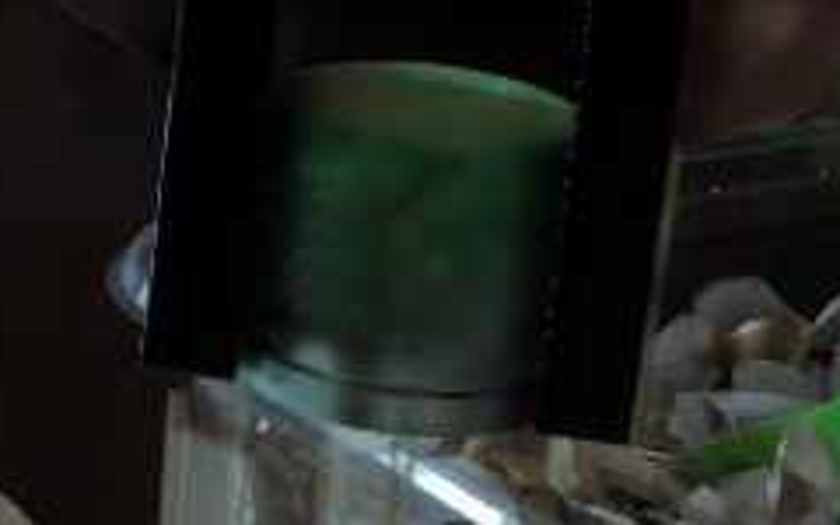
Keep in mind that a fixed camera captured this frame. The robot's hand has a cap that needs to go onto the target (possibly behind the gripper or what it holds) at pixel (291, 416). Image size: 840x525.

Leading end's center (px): [398, 381]
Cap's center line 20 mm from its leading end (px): [426, 136]
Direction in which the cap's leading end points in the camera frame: [-0.08, 0.94, 0.32]
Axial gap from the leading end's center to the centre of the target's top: 3.0 mm
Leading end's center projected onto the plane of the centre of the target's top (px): [394, 417]
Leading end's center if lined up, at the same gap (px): [293, 379]
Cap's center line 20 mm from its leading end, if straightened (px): [419, 136]
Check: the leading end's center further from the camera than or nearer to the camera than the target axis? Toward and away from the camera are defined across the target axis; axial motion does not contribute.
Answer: Further
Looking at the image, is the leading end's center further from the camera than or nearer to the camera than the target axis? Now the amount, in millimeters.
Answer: Further, 1.6 mm
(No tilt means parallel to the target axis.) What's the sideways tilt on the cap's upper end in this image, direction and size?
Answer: Right, 2°
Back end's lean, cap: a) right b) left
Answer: a
